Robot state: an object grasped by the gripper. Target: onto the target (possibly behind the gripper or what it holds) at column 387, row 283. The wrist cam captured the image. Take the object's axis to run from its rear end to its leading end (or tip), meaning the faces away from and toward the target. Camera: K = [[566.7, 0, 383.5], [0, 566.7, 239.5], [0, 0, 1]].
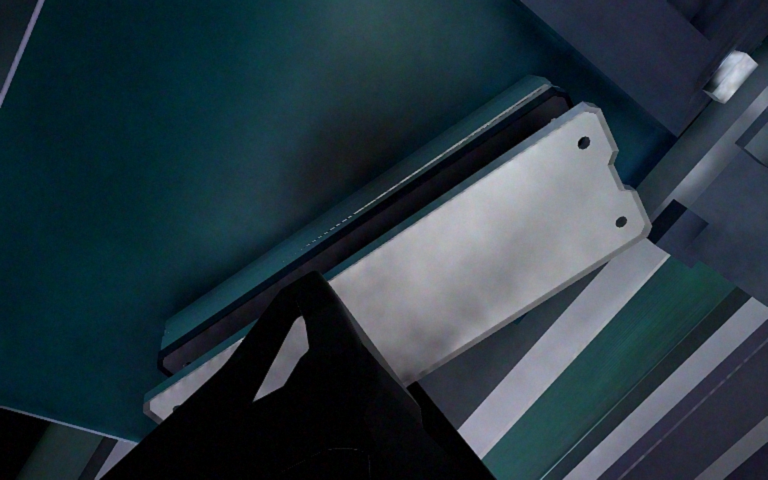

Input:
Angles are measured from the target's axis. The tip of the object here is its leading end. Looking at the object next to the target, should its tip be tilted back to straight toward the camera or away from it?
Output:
Its tip should be tilted back toward the camera.

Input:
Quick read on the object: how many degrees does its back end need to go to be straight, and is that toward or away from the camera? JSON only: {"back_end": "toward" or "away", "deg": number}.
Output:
{"back_end": "away", "deg": 2}

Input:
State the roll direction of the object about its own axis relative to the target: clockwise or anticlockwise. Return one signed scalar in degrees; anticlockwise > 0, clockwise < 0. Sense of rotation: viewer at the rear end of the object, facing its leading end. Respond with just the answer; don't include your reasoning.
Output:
0

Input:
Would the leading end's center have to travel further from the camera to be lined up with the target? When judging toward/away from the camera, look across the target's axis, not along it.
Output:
yes

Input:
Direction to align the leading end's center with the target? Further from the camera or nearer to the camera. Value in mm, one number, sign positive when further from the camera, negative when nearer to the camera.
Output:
0.8

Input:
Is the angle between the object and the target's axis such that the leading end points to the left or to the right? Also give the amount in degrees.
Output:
1° left
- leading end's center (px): (396, 311)
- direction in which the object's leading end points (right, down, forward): [-0.18, -0.45, 0.87]
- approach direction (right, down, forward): [-0.17, -0.48, 0.86]
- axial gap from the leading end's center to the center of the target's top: 17.9 mm
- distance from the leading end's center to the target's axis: 0.8 mm
